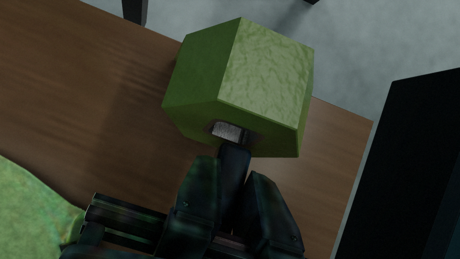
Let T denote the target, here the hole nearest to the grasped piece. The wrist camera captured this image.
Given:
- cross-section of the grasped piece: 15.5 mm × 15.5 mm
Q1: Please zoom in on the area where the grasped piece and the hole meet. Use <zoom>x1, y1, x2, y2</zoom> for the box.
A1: <zoom>160, 110, 270, 220</zoom>
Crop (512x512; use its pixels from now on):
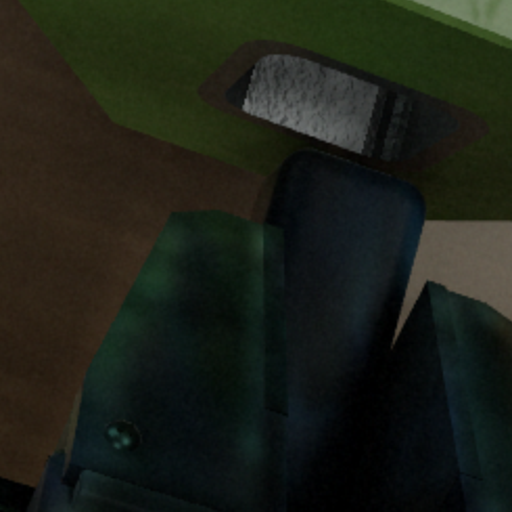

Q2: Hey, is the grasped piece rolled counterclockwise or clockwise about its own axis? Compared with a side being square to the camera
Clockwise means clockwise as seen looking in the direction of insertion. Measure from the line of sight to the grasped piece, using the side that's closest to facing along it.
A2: Clockwise

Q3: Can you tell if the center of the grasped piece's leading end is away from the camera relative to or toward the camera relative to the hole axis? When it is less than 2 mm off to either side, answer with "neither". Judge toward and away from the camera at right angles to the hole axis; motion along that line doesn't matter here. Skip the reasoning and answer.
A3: Away

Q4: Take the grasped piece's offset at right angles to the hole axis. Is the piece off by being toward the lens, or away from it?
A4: Away from the lens, 12.7 mm.

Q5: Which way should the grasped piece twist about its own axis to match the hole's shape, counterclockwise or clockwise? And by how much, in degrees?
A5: 3.8° clockwise
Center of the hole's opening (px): [338, 110]
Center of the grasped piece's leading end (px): [347, 176]
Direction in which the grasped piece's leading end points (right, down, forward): [0.26, -0.91, 0.33]
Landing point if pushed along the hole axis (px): [352, 156]
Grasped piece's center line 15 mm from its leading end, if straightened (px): [309, 316]
